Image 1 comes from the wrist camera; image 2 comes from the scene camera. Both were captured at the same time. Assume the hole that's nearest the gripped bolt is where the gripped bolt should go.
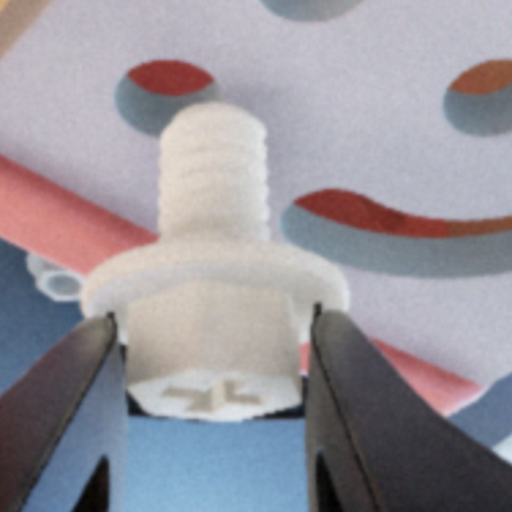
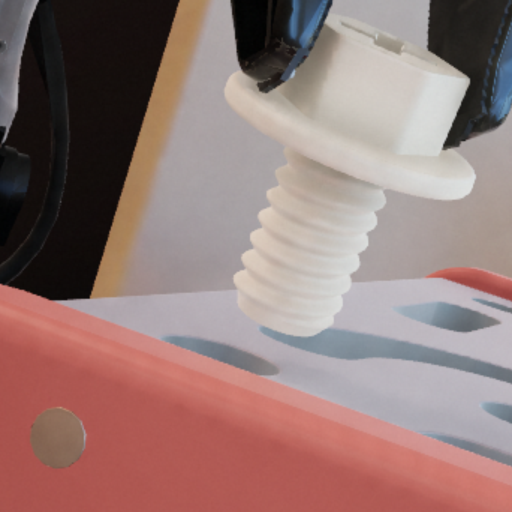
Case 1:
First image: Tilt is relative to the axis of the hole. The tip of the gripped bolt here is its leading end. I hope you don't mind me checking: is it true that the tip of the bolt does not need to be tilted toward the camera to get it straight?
Yes
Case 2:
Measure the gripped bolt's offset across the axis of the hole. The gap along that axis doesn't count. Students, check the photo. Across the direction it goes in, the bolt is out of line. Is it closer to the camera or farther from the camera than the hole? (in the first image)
Closer
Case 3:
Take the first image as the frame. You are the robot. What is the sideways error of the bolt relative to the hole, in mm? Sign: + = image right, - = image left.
+6.6 mm
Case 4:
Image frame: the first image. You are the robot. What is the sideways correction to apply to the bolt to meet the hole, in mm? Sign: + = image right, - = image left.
-6.6 mm
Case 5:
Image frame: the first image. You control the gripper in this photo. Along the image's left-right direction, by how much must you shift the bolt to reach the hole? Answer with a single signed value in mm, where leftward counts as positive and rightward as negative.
+6.6 mm
